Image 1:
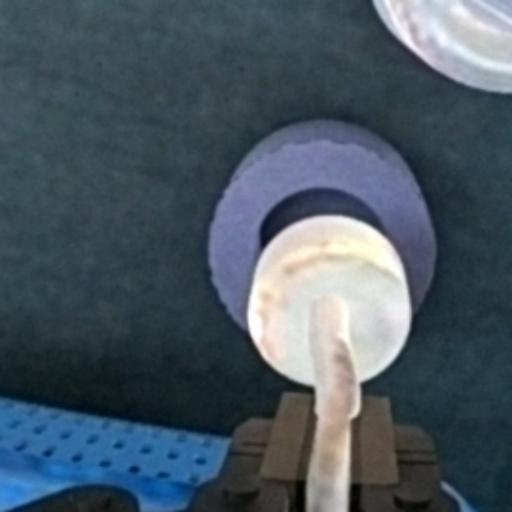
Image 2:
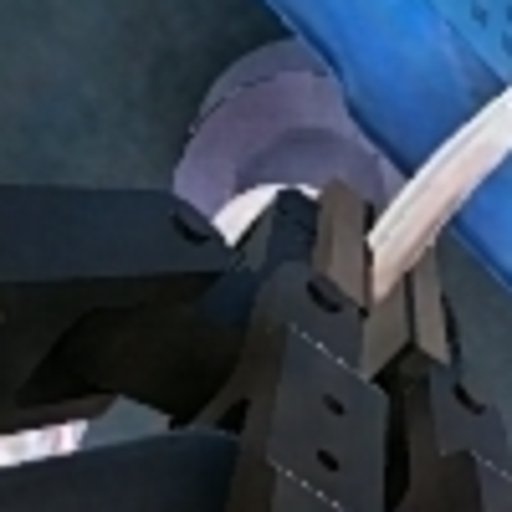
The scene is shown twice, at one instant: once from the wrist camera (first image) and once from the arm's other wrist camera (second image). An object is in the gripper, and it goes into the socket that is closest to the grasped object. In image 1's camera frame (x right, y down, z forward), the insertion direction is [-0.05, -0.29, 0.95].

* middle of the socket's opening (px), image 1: (321, 253)
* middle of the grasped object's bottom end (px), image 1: (329, 283)
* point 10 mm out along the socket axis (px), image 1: (320, 265)
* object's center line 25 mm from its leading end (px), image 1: (329, 341)
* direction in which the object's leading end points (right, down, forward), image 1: [-0.05, -0.41, 0.91]
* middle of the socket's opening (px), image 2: (307, 204)
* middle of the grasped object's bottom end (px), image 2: (283, 265)
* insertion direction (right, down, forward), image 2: [-0.04, -0.34, 0.94]
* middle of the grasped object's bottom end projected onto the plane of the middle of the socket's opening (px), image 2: (290, 208)
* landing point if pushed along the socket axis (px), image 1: (330, 242)

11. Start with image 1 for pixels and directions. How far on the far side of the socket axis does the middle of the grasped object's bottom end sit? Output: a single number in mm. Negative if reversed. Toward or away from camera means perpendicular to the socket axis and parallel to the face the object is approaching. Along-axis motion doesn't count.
-3

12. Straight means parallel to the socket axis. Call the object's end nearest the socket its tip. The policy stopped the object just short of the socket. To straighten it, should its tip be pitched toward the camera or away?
Its tip should be pitched away from the camera.

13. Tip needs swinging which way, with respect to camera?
Away from the camera.

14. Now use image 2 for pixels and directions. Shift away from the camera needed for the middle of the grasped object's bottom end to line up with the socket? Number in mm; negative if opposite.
-1

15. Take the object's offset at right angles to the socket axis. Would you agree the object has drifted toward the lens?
No
